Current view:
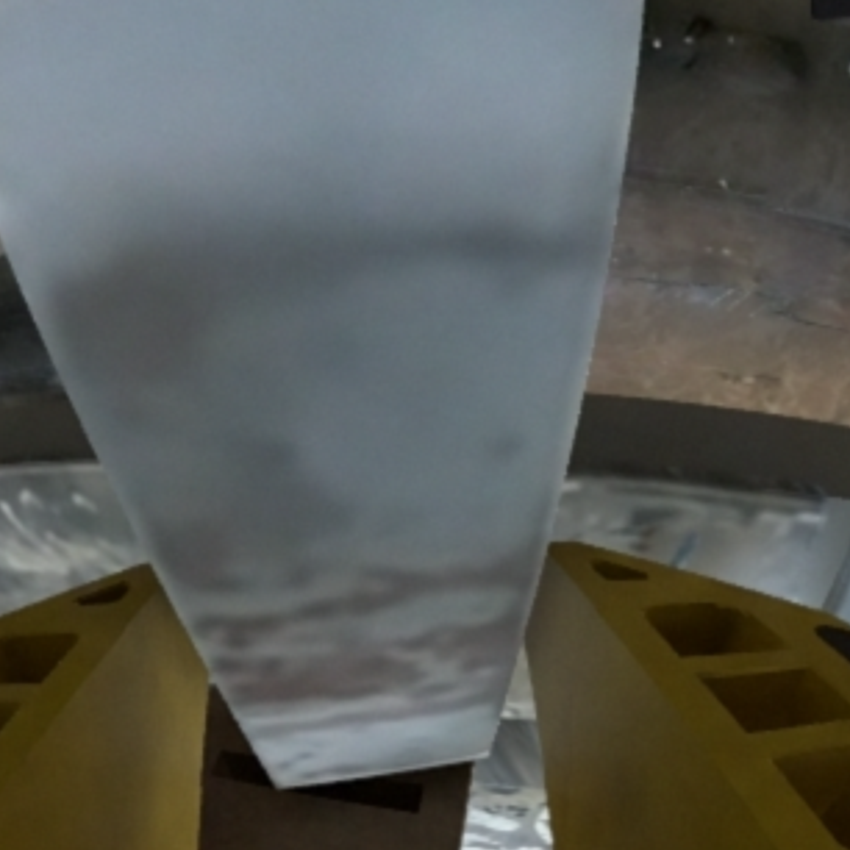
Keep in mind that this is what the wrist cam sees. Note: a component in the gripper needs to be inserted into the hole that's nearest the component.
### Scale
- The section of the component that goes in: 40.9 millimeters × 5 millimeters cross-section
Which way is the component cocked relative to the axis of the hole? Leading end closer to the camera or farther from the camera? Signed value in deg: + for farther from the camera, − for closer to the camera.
+9.6
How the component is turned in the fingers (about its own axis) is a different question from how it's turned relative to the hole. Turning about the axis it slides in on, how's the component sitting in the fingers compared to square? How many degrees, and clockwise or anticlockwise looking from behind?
6.7 degrees anticlockwise
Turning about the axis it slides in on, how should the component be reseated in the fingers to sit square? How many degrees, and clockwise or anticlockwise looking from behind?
6.7 degrees clockwise
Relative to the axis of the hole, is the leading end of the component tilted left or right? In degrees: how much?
1.4 degrees right
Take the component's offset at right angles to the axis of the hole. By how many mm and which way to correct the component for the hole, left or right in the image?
13.3 mm left
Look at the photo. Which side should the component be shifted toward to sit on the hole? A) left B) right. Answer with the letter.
A
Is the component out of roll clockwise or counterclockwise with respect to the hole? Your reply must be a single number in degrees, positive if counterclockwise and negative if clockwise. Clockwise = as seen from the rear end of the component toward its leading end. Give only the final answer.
+20.0
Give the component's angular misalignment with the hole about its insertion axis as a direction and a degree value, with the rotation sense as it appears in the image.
anticlockwise 20.0 deg
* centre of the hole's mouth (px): x=314, y=781
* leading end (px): x=381, y=763
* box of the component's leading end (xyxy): [275, 734, 488, 790]
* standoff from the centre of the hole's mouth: 4.7 mm
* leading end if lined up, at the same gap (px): x=311, y=769
